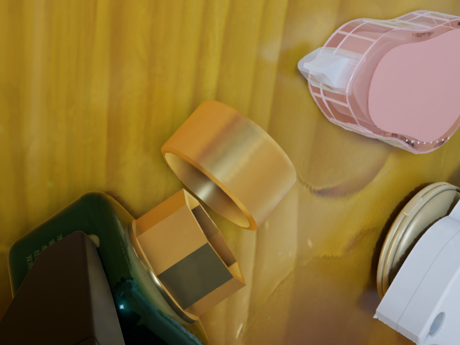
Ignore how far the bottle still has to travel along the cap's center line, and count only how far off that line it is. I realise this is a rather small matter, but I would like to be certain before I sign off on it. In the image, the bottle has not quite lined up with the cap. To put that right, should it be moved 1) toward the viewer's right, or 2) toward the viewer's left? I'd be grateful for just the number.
2
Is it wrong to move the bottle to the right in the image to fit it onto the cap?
Yes
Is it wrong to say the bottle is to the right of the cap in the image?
No
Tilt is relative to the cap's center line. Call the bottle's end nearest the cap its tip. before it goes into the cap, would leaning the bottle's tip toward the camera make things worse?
yes
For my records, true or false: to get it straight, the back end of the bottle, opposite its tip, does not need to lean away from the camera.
True
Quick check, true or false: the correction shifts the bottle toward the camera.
False
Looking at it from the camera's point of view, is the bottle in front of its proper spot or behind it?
front
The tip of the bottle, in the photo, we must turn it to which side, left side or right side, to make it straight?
left
